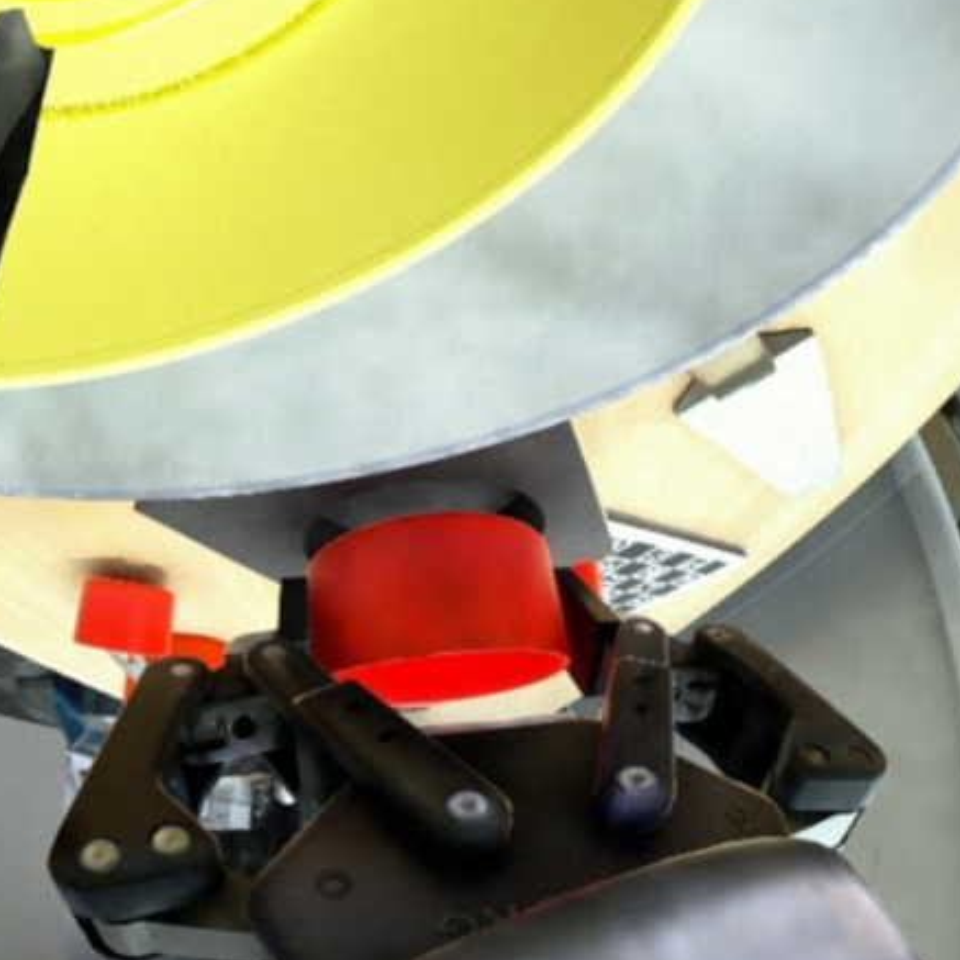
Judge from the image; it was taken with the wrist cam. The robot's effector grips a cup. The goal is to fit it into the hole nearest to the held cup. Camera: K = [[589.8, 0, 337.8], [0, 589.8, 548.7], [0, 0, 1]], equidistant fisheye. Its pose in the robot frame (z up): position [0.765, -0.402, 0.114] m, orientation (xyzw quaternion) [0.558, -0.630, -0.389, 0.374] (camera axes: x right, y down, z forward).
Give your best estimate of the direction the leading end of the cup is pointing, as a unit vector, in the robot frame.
[0.01, 0.01, -1.00]
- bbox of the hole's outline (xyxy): [302, 479, 545, 586]
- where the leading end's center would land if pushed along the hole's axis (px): (423, 529)

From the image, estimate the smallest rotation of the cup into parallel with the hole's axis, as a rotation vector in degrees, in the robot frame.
[-1, 1, 0]
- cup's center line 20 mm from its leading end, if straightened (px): (433, 629)
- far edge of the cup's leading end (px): (430, 600)
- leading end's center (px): (426, 563)
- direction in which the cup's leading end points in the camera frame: [-0.05, -0.91, 0.41]
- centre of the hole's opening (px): (424, 542)

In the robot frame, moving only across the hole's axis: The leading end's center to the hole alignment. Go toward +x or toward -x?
-x

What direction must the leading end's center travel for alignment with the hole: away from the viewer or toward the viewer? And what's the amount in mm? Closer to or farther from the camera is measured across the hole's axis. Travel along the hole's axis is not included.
10 mm away

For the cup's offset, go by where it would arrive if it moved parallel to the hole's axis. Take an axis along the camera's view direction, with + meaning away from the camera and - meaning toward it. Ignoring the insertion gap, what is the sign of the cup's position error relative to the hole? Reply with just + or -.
-
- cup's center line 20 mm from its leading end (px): (434, 629)
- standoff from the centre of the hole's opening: 11 mm
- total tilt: 1°
